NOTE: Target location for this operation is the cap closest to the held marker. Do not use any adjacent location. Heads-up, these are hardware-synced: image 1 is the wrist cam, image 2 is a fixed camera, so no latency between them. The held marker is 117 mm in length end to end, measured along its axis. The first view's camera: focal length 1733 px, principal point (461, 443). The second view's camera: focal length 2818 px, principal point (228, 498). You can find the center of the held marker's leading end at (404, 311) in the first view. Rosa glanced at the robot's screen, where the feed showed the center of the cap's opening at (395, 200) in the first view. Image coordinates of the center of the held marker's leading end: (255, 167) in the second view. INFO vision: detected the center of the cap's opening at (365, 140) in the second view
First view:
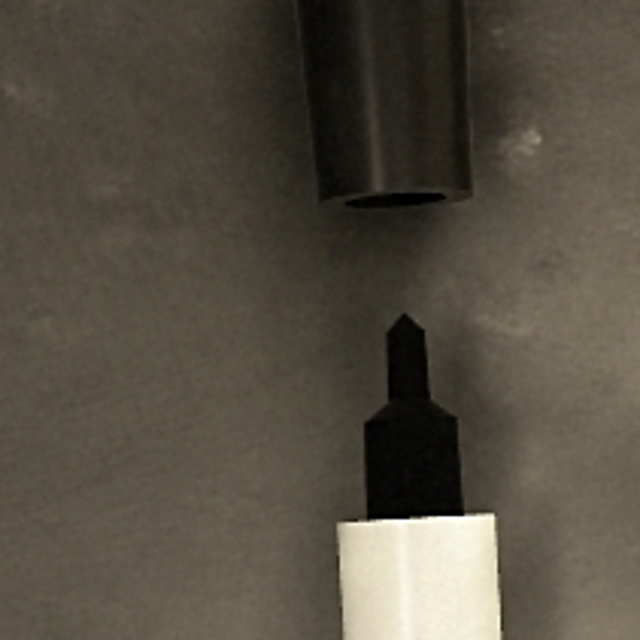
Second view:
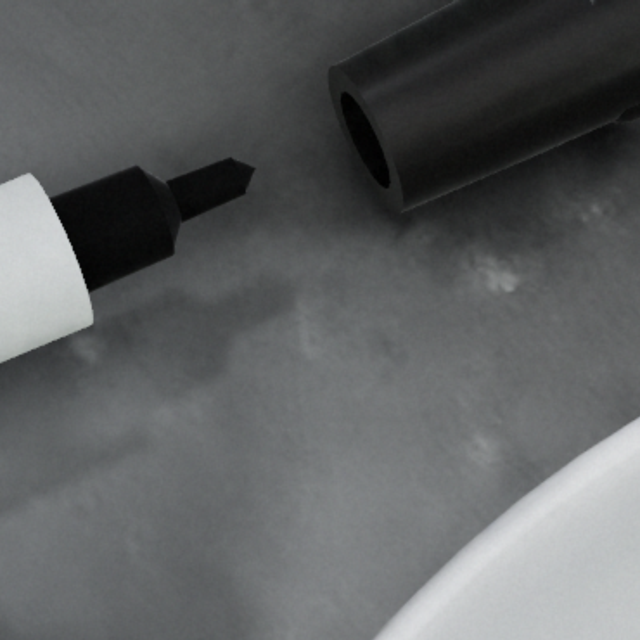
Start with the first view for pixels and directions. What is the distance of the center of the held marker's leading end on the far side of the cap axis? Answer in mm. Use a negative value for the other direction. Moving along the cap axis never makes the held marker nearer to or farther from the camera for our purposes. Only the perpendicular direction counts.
-3.9
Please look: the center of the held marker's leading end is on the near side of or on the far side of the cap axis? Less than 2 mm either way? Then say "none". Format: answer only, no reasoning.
near side
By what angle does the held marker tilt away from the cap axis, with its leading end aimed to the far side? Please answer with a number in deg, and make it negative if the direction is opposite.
3
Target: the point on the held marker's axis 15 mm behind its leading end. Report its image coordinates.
(412, 459)
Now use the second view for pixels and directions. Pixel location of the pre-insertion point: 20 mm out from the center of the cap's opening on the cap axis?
(185, 225)
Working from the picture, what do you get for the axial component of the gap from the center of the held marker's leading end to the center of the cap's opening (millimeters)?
11.8
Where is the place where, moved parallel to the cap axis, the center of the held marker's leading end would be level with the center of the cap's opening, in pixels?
(362, 117)
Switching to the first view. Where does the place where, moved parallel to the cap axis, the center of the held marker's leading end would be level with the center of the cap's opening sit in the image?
(395, 195)
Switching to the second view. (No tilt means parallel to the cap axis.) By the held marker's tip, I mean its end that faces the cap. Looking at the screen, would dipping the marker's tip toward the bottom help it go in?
No
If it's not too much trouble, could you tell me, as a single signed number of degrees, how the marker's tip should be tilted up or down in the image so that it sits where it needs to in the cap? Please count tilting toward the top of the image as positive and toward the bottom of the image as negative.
+3°
